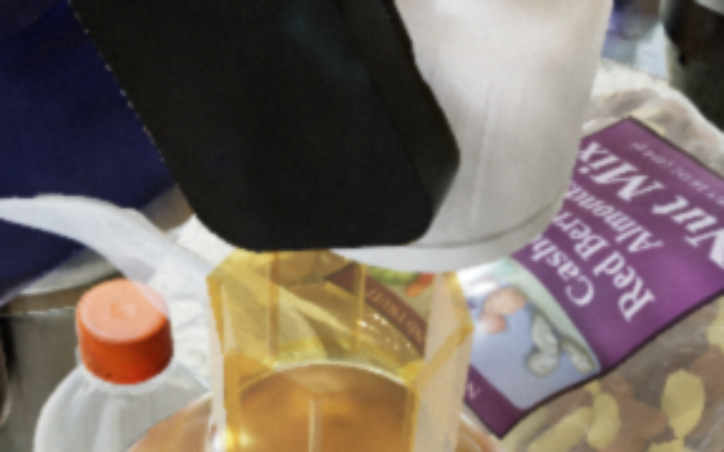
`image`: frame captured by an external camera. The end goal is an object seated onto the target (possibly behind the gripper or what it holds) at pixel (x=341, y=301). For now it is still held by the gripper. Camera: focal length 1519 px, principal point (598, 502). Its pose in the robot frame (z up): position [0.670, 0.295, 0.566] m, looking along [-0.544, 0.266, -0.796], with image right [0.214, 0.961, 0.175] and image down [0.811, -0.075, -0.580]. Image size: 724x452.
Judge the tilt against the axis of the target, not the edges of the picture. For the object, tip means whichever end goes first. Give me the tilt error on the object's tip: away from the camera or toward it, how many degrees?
Away from the camera, 3°
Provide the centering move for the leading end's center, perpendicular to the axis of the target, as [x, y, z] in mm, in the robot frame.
[6.4, -6.3, 0.0]
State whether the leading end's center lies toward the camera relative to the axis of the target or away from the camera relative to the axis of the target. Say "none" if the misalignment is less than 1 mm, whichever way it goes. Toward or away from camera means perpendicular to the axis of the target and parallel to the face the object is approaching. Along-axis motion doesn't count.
away
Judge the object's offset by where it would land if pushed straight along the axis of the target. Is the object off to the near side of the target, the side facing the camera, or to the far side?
far
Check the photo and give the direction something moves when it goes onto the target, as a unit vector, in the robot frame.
[0.00, 0.00, -1.00]
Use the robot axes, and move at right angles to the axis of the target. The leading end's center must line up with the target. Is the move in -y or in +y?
-y
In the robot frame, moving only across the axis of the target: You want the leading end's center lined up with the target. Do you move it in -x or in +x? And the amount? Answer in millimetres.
+x, 6 mm
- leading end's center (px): (409, 145)
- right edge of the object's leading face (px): (574, 166)
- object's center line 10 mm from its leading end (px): (420, 60)
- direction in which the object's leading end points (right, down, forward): [-0.20, 0.54, 0.82]
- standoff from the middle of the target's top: 14 mm
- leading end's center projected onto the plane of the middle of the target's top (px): (398, 251)
